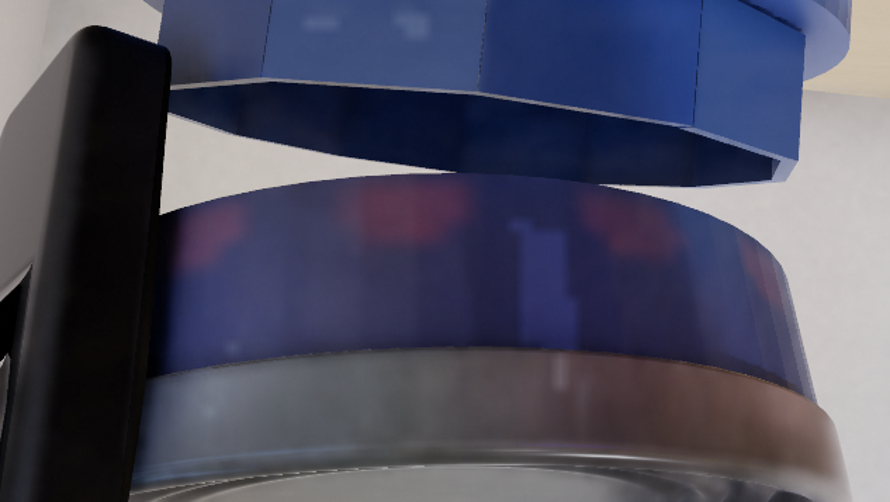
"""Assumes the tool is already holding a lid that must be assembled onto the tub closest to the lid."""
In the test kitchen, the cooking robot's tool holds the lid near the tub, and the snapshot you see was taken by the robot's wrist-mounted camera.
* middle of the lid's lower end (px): (414, 341)
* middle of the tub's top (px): (464, 147)
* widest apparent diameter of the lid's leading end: 752 px
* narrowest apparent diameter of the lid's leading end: 260 px
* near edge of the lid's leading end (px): (395, 172)
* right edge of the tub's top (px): (779, 185)
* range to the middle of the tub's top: 10.6 cm
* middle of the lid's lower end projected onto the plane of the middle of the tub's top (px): (438, 144)
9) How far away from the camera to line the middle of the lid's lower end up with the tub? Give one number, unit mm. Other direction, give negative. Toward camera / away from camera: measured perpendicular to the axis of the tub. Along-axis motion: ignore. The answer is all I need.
+0.3
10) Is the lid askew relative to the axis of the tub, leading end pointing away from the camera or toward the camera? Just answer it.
away
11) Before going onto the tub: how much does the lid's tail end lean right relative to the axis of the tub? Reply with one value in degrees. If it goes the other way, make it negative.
+9
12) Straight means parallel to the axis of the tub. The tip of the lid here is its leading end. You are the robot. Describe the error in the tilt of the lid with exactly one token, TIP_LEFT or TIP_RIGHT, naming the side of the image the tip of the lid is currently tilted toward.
TIP_LEFT
